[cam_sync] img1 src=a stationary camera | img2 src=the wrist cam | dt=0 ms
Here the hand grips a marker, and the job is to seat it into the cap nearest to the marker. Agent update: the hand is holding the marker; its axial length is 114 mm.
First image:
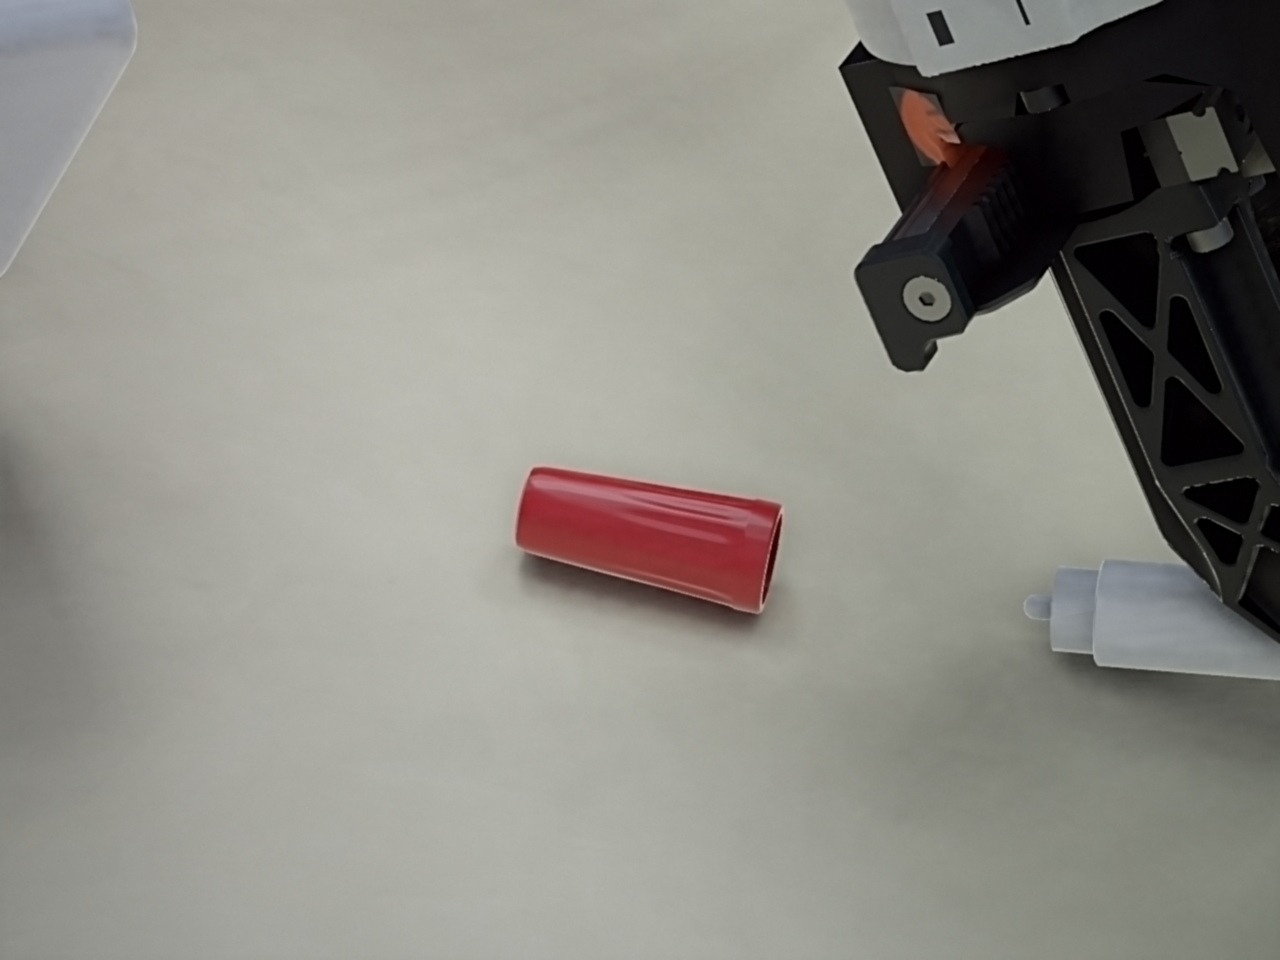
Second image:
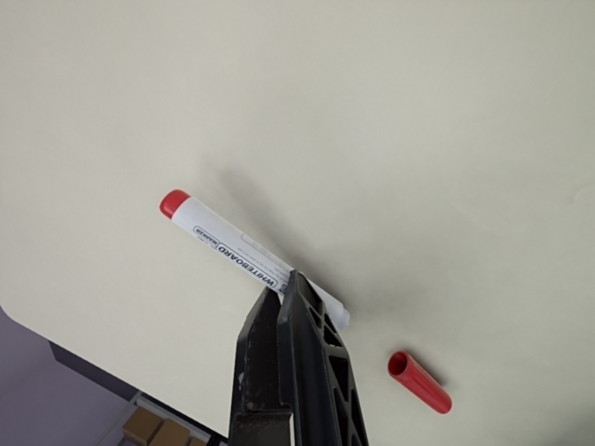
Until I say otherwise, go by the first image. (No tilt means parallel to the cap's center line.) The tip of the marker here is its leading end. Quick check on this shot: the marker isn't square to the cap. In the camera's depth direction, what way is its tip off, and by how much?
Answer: Away from the camera, 6°
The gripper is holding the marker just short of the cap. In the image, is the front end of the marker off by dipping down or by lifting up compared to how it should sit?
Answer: down
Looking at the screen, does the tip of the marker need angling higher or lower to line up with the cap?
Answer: Higher
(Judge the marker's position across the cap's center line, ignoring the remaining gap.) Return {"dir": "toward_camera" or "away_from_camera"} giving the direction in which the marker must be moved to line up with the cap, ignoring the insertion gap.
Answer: {"dir": "toward_camera"}
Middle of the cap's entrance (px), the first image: (771, 559)
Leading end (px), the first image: (1024, 605)
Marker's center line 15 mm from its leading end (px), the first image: (1133, 614)
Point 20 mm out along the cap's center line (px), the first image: (915, 589)
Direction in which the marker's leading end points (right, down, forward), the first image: [-0.97, -0.07, 0.22]
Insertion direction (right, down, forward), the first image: [-0.97, -0.20, 0.11]
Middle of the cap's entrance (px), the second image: (397, 363)
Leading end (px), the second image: (348, 324)
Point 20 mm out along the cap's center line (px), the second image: (371, 340)
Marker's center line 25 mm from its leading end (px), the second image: (314, 300)
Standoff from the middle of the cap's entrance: 0.0348 m
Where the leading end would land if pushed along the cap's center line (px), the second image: (393, 363)
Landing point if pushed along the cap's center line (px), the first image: (775, 553)
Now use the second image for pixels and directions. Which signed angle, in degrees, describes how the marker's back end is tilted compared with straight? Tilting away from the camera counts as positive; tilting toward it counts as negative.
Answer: -8°
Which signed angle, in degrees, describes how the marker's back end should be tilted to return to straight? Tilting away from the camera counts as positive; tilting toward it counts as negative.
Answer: +8°
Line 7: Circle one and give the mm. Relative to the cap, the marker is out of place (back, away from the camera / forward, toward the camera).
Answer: Back, away from the camera, 2.9 mm
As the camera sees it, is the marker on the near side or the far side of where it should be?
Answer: the far side
